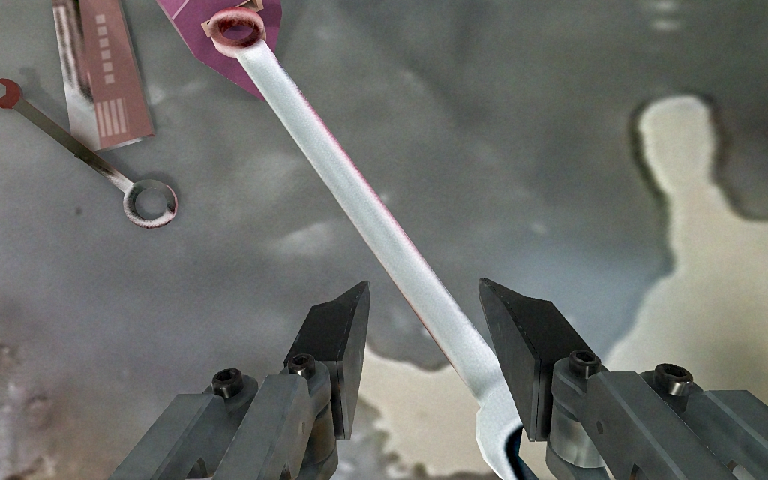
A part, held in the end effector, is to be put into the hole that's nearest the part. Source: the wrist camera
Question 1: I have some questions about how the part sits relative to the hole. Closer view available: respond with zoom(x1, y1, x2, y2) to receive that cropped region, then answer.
zoom(90, 0, 320, 230)
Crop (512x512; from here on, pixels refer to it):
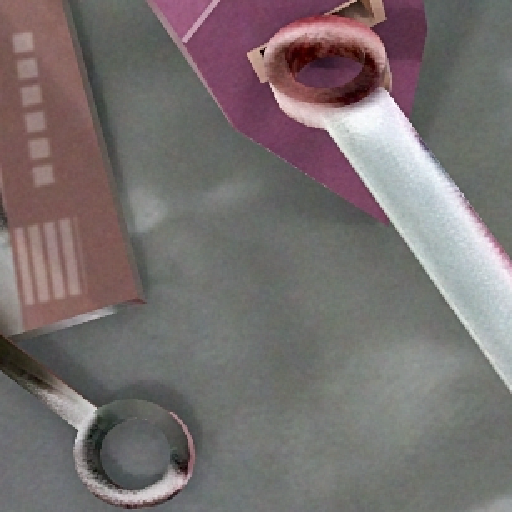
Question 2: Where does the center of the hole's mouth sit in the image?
[319, 35]
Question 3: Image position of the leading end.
[301, 33]
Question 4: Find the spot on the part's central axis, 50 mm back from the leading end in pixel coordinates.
[425, 204]
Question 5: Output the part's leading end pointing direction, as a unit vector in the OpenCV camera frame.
[-0.57, -0.79, 0.24]
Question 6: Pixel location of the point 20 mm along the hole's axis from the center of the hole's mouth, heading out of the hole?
[373, 113]
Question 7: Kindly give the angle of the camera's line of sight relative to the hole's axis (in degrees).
54°
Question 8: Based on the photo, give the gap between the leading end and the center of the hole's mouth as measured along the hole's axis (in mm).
2 mm
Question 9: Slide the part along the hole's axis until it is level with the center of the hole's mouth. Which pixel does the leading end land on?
[296, 27]
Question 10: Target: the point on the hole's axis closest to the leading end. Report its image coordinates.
[323, 42]
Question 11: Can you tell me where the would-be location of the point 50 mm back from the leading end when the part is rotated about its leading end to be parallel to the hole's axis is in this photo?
[440, 235]
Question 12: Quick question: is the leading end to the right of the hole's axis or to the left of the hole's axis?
left
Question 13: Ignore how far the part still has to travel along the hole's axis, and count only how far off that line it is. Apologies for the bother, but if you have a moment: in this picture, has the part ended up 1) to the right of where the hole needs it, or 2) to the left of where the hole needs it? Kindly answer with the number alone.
2
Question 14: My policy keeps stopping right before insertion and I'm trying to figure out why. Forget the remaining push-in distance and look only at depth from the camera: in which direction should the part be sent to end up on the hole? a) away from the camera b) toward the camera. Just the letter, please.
a
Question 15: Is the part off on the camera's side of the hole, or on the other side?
the camera's side
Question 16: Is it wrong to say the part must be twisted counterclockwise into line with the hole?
No
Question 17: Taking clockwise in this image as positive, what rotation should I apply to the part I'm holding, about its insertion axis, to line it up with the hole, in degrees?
-5°
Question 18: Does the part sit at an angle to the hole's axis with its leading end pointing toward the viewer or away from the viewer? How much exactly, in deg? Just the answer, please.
away, 13°
